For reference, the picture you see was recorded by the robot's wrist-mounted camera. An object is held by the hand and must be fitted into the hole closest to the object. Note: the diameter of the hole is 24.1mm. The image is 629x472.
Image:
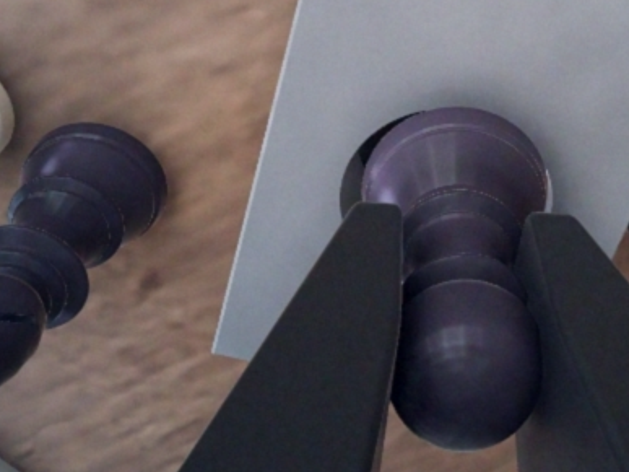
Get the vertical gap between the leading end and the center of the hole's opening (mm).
3 mm

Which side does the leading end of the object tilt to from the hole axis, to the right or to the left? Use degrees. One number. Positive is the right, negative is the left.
-1.4

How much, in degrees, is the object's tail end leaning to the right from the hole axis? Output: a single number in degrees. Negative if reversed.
1.4

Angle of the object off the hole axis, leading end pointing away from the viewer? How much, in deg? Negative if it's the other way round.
2.8

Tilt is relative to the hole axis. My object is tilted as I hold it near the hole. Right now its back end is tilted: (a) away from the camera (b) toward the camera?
b

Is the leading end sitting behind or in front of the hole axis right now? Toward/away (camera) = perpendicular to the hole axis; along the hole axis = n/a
in front

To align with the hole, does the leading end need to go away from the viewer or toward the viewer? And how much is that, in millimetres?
away, 4 mm

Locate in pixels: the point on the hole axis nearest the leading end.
[446, 220]

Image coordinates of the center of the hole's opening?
[446, 203]

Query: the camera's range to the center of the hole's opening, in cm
9.0 cm

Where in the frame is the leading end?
[455, 190]

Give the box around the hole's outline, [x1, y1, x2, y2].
[339, 108, 552, 289]
